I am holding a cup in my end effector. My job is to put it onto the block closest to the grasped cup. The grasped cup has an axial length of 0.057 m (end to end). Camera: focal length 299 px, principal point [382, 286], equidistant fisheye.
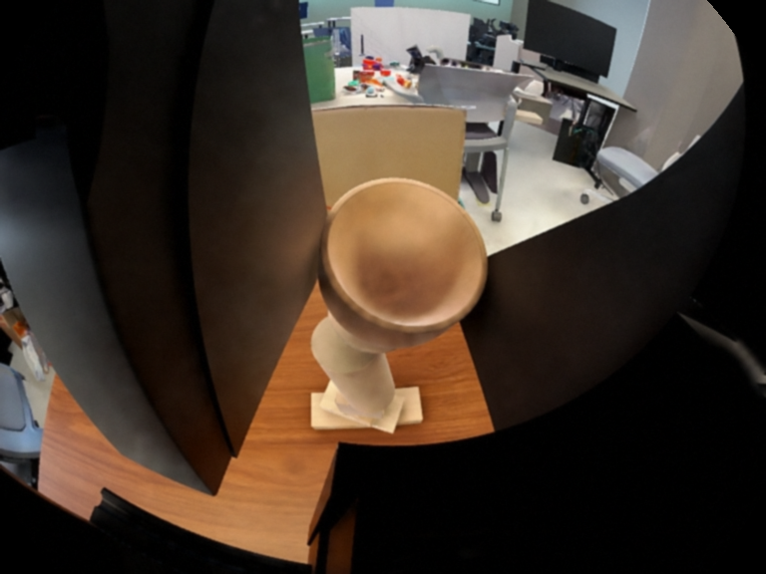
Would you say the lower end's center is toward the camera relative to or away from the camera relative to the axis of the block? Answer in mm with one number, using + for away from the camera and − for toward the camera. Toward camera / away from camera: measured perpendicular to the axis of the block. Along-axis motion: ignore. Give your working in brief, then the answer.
Lower end at [374, 306], block at [345, 340]
Gap along the axis ≈ 11.7 mm
Pushed straight on, it lands at [375, 320]
Its miss has a component of 16.6 px away from the camera
Scale that way ≈ 1.91 px/mm
Offset = 16.6 / 1.91 = 8.7 mm
Answer: +8.7
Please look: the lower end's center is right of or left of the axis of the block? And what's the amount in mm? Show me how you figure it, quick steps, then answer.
Lower end at [374, 306], block at [345, 340]
Gap along the axis ≈ 11.7 mm
Pushed straight on, it lands at [375, 320]
Its miss has a component of 32.1 px right
Scale that way ≈ 2.17 px/mm
Offset = 32.1 / 2.17 = 14.8 mm
Answer: Right, 14.8 mm
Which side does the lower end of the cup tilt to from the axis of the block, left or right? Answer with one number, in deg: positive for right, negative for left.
-8
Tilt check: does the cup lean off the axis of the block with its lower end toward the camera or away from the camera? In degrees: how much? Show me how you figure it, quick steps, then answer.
Lower end at [374, 306]
50 mm back along its center line: [403, 258]
If it were straight, that would be at [372, 218]
The difference has a component of 36.2 px toward the camera
At about 2.4 px/mm, that's 36.2 / 2.4 = 15.1 mm
Its upper end leans asin(15.1 / 50) = 18° that way, so its lower end points away from the camera
Answer: Away, 18°
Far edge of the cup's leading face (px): [371, 263]
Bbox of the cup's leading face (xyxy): [327, 263, 420, 353]
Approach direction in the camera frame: [-0.01, 0.59, 0.80]
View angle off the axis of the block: 27°
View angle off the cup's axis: 18°
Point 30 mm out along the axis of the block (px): [337, 304]
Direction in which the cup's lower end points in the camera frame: [-0.19, 0.33, 0.92]
